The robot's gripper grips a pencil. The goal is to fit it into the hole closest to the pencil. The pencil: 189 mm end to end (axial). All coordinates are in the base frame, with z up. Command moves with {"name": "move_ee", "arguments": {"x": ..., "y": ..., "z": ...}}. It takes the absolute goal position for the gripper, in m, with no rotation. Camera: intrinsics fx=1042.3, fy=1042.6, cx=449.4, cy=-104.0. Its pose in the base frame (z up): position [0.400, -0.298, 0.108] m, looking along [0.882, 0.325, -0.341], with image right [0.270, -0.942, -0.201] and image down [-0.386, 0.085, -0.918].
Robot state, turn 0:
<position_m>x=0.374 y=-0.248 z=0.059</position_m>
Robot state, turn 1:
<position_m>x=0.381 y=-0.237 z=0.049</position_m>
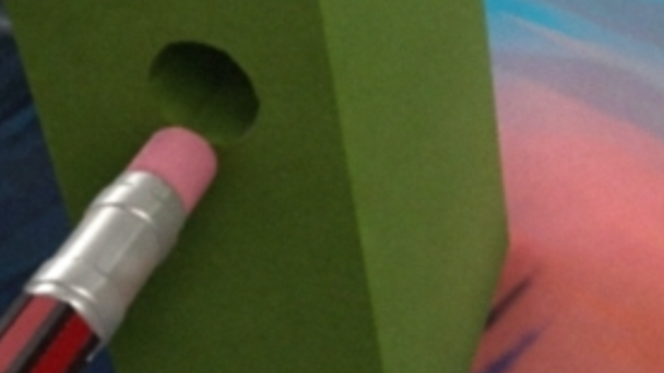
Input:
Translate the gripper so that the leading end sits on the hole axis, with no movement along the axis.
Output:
{"name": "move_ee", "arguments": {"x": 0.381, "y": -0.240, "z": 0.055}}
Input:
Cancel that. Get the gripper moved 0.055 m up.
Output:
{"name": "move_ee", "arguments": {"x": 0.381, "y": -0.237, "z": 0.104}}
